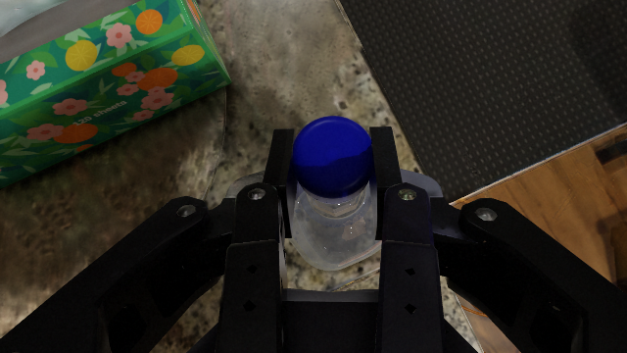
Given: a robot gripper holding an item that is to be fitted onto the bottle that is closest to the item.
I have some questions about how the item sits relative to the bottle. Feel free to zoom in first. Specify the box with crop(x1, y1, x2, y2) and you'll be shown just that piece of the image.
crop(270, 100, 430, 260)
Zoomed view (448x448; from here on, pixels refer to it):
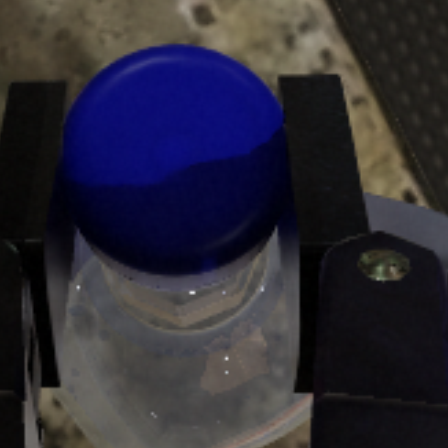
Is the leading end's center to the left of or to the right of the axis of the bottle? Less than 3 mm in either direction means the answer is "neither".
neither
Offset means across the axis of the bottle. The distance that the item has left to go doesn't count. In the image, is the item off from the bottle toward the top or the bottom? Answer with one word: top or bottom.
top
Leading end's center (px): [176, 186]
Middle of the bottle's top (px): [180, 230]
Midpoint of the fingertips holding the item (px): [177, 134]
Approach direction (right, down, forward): [0.09, 0.18, 0.98]
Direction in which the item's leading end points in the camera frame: [0.06, 0.18, 0.98]
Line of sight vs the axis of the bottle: 9.6 degrees
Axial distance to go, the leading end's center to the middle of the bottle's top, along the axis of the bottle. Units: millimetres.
Can't tell exactly when looking along the axis: about 0 to 13 mm. A look from the side would help.
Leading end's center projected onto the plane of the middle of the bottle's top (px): [177, 190]
